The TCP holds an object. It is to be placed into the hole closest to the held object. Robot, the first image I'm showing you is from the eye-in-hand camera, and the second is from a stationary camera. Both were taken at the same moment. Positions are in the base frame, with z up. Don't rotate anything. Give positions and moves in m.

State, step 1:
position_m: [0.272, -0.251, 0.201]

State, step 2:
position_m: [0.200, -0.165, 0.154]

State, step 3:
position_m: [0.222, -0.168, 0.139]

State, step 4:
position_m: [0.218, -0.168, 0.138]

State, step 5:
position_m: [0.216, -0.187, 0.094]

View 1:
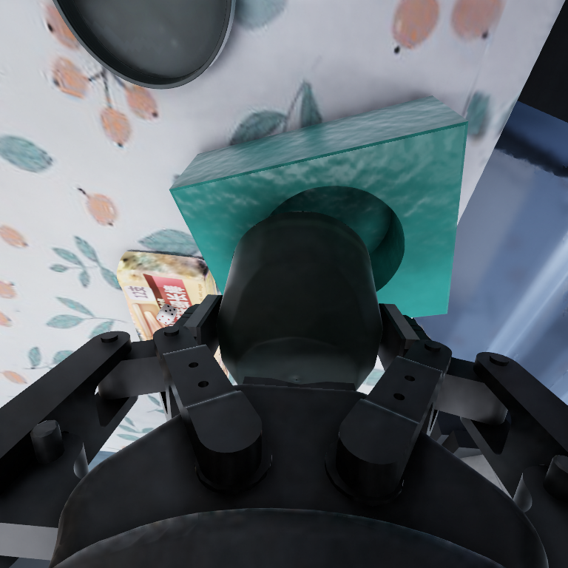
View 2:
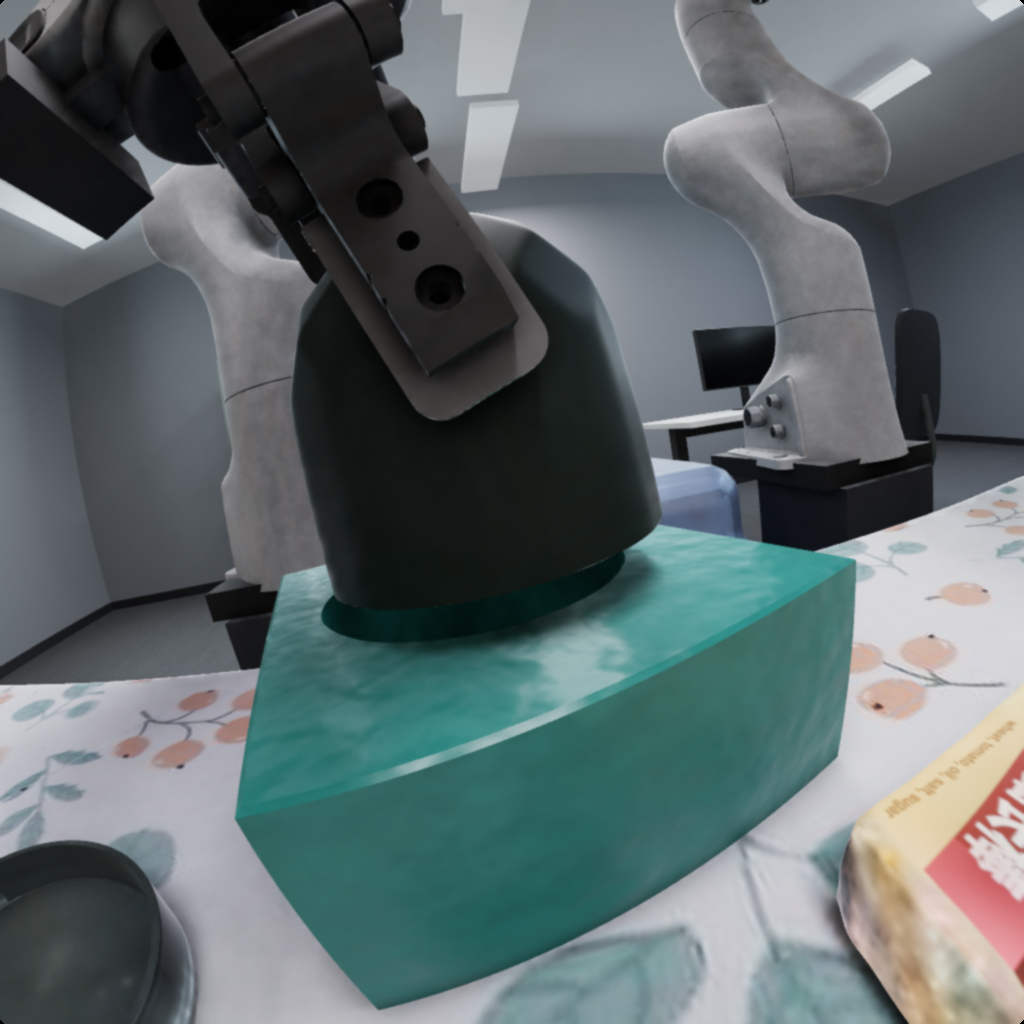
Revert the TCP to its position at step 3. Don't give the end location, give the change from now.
[0.006, 0.019, 0.045]
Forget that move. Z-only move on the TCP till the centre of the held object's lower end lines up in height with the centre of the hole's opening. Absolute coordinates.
[0.216, -0.187, 0.083]
